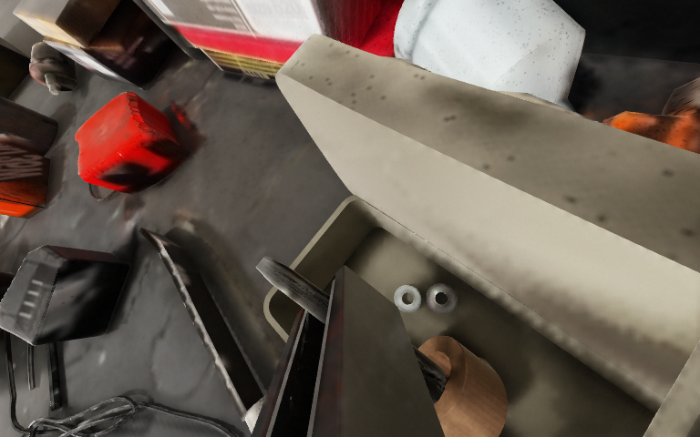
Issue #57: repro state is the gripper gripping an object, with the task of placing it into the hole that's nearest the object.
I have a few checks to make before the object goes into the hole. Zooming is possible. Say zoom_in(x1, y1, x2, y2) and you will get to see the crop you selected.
zoom_in(370, 287, 520, 437)
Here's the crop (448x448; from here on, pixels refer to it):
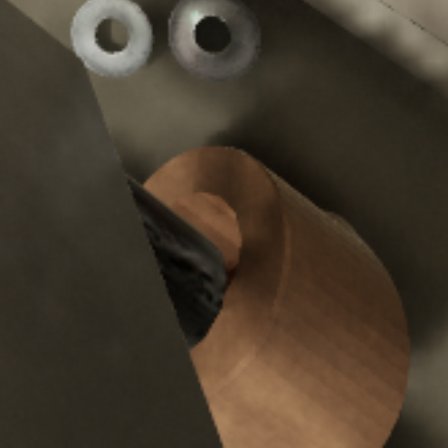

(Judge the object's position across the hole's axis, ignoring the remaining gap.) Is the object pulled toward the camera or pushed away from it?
pulled

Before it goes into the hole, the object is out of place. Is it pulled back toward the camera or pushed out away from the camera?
Pulled back

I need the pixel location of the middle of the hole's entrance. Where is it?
[185, 258]

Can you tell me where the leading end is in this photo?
[177, 293]

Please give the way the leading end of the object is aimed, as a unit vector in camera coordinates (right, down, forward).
[0.77, 0.62, 0.12]

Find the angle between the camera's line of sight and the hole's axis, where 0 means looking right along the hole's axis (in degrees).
51

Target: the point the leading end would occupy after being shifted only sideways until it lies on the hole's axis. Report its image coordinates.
[137, 222]

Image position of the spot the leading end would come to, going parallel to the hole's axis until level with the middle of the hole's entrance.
[232, 332]
